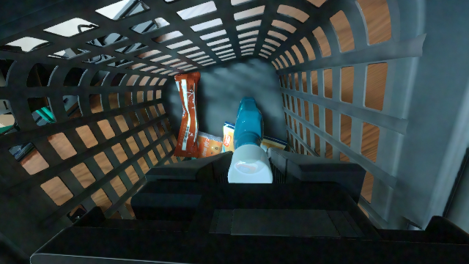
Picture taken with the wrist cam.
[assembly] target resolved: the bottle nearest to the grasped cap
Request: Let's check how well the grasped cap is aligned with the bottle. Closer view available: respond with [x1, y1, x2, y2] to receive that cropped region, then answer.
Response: [180, 100, 280, 200]
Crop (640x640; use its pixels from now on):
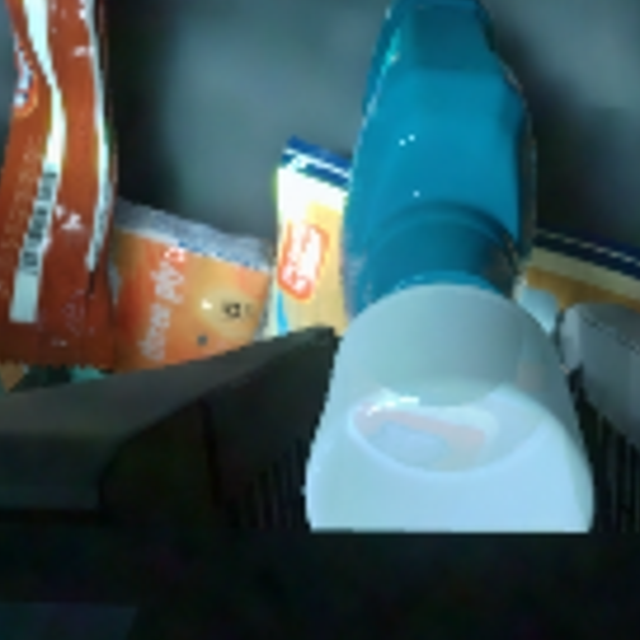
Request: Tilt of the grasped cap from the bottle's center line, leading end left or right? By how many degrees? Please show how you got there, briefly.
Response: Leading end at (444, 385)
20 mm back along its center line: (447, 474)
If it were straight, that would be at (449, 474)
The difference has a component of 2.5 px left
At about 8.29 px/mm, that's 2.5 / 8.29 = 0.3 mm
Its tail end leans asin(0.3 / 20) = 1° that way, so its leading end points right
Final answer: right, 1°
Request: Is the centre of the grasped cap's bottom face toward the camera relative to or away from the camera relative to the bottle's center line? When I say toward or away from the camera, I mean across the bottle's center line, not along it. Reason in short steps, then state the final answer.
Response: Leading end at (444, 385), bottle at (442, 344)
Gap along the axis ≈ 20.4 mm
Pushed straight on, it lands at (441, 316)
Its miss has a component of 27.7 px toward the camera
Scale that way ≈ 5.41 px/mm
Offset = 27.7 / 5.41 = 5.1 mm
Final answer: toward
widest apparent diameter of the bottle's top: 158 px
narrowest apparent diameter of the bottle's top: 136 px
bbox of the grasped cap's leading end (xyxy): [328, 280, 563, 480]
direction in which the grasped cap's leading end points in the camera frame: [0.08, -0.37, 0.93]
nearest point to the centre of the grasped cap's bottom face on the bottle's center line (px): (446, 415)
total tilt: 1°
